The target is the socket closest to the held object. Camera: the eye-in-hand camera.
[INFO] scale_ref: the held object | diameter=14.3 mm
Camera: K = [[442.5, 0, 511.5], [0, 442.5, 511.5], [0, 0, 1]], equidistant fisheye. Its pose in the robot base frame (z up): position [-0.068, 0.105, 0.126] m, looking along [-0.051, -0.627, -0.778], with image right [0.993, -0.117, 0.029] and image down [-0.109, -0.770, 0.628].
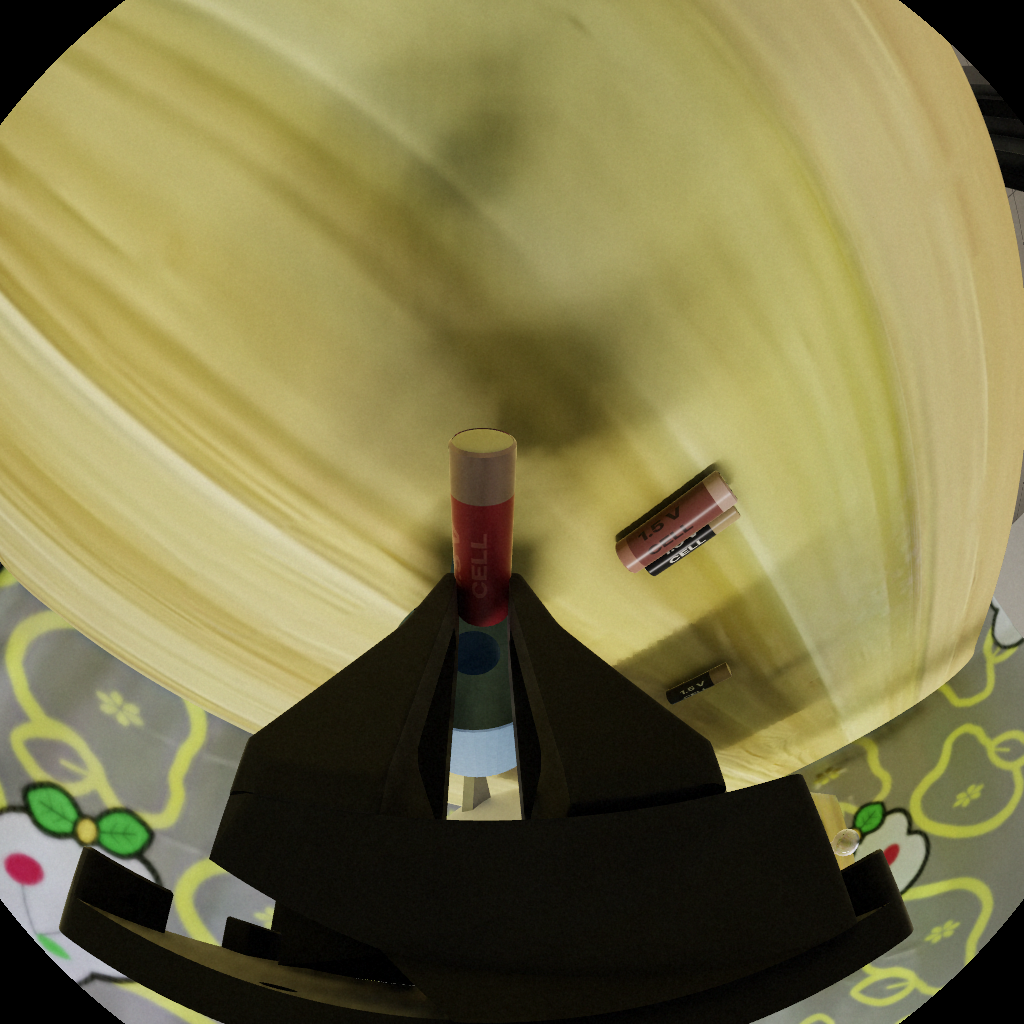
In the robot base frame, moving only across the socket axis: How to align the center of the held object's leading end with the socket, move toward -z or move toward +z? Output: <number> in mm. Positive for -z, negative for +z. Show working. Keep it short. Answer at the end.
Move to the right ≈ -3.0 mm, along [0.99, -0.16, -0.04]
Move further from the camera ≈ 2.1 mm, along [-0.04, 0.01, -1.00]
z: -3.0 × -0.04 + 2.1 × -1.0 = -2.0 mm
Answer: 2.0
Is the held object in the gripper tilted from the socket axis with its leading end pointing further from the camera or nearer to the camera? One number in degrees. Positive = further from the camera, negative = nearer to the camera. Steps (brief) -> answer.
If it were straight, the held object would be seen about 38° from end-on
It's seen about 44° from end-on
Its tail end leans 44 - 38 = 6° further from the camera, so its leading end points nearer to the camera
Answer: -6
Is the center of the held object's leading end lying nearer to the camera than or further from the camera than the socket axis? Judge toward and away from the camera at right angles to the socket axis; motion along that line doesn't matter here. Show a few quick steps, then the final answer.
Leading end at (483, 611), socket at (473, 652)
Gap along the axis ≈ 23.8 mm
Pushed straight in, it lands at (483, 657)
Its miss has a component of 5.4 px nearer to the camera
Scale that way ≈ 2.63 px/mm
Offset = 5.4 / 2.63 = 2.1 mm
Answer: Nearer
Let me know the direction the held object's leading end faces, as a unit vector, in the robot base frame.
[-0.15, -0.98, 0.10]
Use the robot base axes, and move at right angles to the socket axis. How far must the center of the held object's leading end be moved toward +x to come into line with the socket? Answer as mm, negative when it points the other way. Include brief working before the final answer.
Move to the right ≈ -3.0 mm, along [0.99, -0.16, -0.04]
Move further from the camera ≈ 2.1 mm, along [-0.04, 0.01, -1.00]
x: -3.0 × 0.99 + 2.1 × -0.04 = -3.1 mm
Answer: -3.1
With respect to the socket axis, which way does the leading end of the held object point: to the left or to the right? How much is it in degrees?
0°
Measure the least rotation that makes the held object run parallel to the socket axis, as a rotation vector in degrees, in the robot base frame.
[6, -1, 0]
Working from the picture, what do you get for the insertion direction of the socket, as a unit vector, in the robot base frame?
[-0.16, -0.99, 0.00]
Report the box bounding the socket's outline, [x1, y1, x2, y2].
[447, 631, 500, 675]
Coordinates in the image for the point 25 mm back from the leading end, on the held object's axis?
(482, 538)
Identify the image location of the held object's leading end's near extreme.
(483, 630)
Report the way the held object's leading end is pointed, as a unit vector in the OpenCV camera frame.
[-0.04, 0.84, 0.55]
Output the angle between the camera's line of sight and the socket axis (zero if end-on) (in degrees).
33
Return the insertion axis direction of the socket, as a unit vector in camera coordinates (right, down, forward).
[-0.04, 0.78, 0.63]
